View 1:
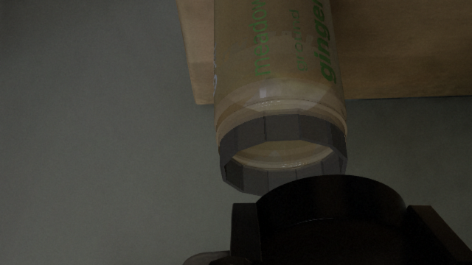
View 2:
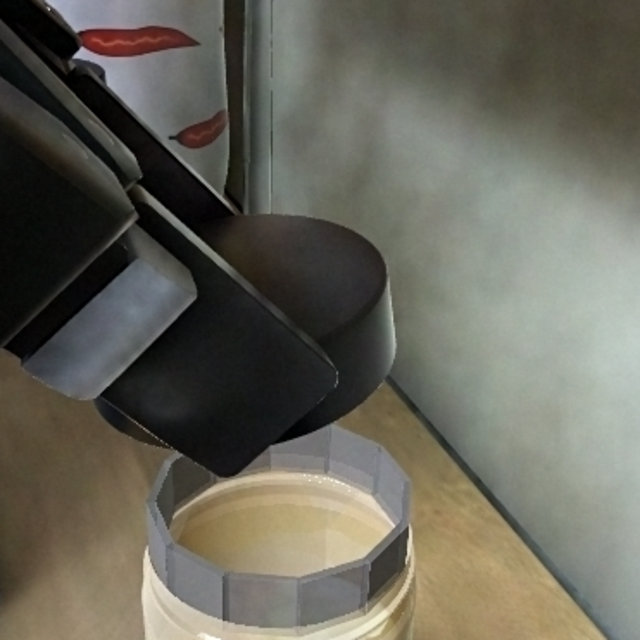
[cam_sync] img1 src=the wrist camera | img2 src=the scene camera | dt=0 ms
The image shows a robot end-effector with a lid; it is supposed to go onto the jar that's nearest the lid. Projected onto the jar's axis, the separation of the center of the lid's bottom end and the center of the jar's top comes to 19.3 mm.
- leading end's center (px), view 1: [325, 220]
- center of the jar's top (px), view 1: [283, 170]
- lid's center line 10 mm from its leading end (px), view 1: [329, 249]
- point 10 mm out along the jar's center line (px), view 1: [285, 197]
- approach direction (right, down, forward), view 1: [-0.02, -0.85, 0.53]
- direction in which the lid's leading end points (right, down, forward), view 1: [0.00, -0.76, 0.65]
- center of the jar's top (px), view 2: [283, 490]
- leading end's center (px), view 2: [245, 355]
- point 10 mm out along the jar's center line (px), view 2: [283, 440]
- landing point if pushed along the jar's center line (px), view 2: [245, 453]
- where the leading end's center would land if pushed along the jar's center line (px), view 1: [319, 165]

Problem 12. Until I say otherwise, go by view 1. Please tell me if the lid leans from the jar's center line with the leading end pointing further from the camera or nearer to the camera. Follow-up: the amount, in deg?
9 degrees further

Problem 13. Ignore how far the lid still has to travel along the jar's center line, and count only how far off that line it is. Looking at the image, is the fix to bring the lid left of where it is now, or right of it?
The fix is to bring it left.

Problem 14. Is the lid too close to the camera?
Yes.

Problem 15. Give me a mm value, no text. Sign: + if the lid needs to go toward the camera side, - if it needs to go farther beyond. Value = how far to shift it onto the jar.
-1.3
